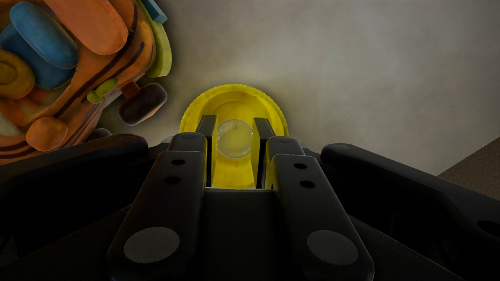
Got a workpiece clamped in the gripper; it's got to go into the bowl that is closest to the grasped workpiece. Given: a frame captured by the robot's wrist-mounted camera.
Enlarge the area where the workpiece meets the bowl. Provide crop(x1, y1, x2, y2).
crop(150, 30, 350, 230)
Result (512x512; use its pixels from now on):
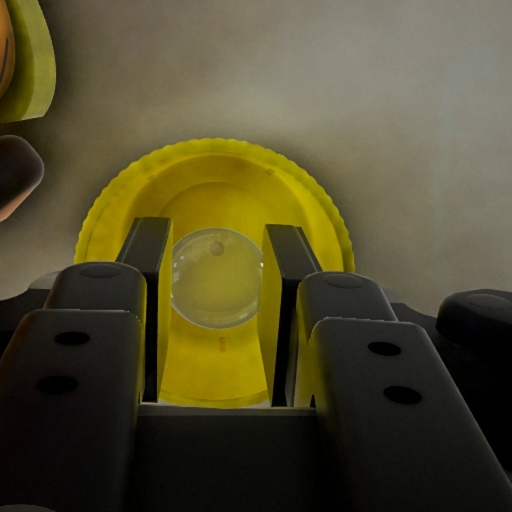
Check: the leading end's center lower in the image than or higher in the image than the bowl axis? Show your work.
Leading end at [217, 274], bowl at [215, 282]
Gap along the axis ≈ 4.4 mm
Pushed straight in, it lands at [217, 269]
Its miss has a component of 13.4 px up in the image
Scale that way ≈ 4.66 px/mm
Offset = 13.4 / 4.66 = 2.9 mm
Answer: higher
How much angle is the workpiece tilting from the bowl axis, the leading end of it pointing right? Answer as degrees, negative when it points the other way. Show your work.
Leading end at [217, 274]
10 mm back along its center line: [216, 296]
If it were straight, that would be at [216, 288]
The difference has a component of 0.4 px right
At about 5.34 px/mm, that's 0.4 / 5.34 = 0.1 mm
Its back end leans asin(0.1 / 10) = 1° that way, so its leading end points left
Answer: -1
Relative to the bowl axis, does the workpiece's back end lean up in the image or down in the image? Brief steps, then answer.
Leading end at [217, 274]
10 mm back along its center line: [216, 296]
If it were straight, that would be at [216, 288]
The difference has a component of 8.3 px down in the image
At about 5.12 px/mm, that's 8.3 / 5.12 = 1.6 mm
Its back end leans asin(1.6 / 10) = 9° that way, so its leading end points up in the image
Answer: down
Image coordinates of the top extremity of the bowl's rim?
[213, 150]
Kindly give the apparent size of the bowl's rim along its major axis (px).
260 px
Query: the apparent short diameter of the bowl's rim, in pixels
249 px
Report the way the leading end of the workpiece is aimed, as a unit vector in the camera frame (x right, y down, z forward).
[-0.05, -0.42, 0.91]
